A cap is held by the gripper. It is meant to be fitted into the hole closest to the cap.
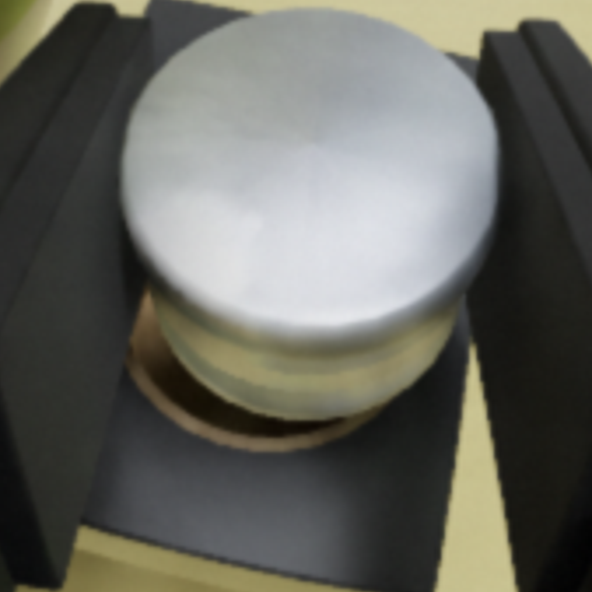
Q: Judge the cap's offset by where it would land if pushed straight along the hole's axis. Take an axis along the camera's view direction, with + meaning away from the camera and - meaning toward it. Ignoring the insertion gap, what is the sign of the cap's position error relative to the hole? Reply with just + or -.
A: -
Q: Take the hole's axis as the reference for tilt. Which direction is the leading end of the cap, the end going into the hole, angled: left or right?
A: right
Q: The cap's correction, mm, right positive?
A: -3 mm
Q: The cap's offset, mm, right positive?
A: 3 mm
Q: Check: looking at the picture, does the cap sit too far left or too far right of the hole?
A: Too far right
